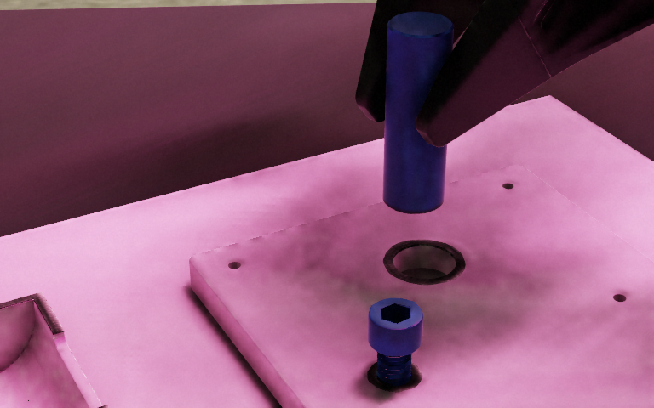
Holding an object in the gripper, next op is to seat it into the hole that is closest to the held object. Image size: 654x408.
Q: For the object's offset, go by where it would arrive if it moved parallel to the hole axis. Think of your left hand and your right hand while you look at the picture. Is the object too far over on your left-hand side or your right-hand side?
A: It's too far over on the left-hand side.
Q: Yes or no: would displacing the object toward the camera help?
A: No
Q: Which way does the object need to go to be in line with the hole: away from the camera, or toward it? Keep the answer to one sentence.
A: It needs to go away from the camera.
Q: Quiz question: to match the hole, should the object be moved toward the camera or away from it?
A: Away from it
